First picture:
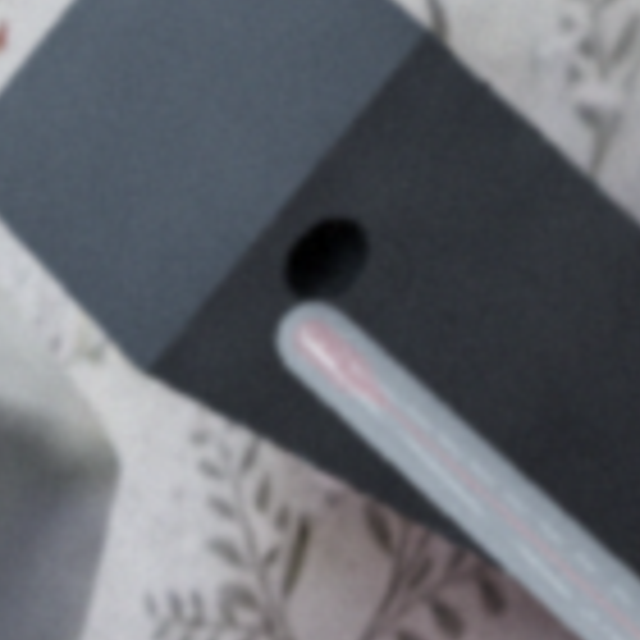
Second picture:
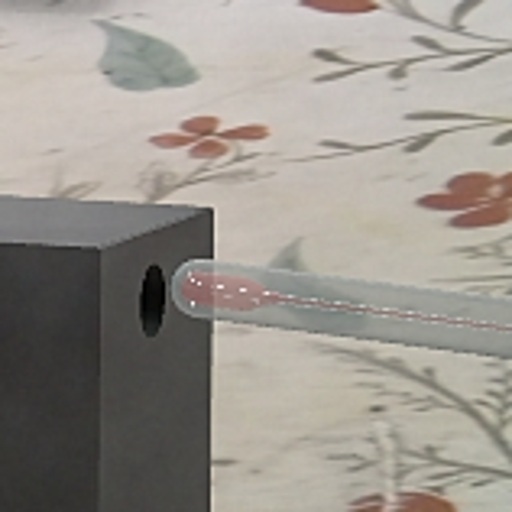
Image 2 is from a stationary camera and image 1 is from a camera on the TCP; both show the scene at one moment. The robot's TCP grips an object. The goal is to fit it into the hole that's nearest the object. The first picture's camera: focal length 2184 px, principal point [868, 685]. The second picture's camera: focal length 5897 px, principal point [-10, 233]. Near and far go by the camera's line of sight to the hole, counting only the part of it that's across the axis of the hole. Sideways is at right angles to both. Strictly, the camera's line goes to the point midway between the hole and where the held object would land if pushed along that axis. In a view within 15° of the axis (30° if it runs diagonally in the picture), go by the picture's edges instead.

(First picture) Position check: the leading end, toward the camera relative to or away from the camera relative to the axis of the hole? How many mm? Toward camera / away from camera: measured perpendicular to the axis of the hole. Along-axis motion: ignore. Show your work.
The first picture: leading end at [294, 321], hole at [327, 260]
The second picture: leading end at [172, 284], hole at [152, 300]
Let g be the gap along the axis, d the offset away from the first picture's camera, and s the offset downward in the first picture
s ≈ 4.7 mm
In the first picture it looks 1.3 mm out along the axis: 0.72 g + 0.7 d - 0.01 s = 1.3
In the second picture it looks -1.5 mm across the axis (down is positive): 1.0 d + 0.01 s = -1.5
Solving: g = 3.4 mm, d = -1.5 mm
So: Toward, 1.5 mm
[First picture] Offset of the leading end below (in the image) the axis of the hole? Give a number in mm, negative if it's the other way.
4.7
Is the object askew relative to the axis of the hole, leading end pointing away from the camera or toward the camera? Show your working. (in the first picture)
Leading end at [294, 321]
30 mm back along its center line: [568, 570]
If it were straight, that would be at [544, 571]
The difference has a component of 18.1 px away from the camera
At about 8.91 px/mm, that's 18.1 / 8.91 = 2.0 mm
Its back end leans asin(2.0 / 30) = 4° that way, so its leading end points toward the camera
So: Toward
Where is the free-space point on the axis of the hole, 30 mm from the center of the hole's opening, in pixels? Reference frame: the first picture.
[575, 498]
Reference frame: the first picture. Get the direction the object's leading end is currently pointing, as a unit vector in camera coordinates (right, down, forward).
[-0.70, -0.60, 0.39]
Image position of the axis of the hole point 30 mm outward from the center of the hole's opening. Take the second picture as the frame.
[470, 320]
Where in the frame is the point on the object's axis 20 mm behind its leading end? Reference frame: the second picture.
[386, 312]
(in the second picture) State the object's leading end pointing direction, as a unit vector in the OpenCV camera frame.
[-0.94, -0.12, 0.32]
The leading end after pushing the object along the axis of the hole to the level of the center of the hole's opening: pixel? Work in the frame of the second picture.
[136, 282]
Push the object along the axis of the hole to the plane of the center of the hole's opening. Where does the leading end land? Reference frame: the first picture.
[268, 295]
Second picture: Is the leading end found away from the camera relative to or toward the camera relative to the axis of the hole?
Toward
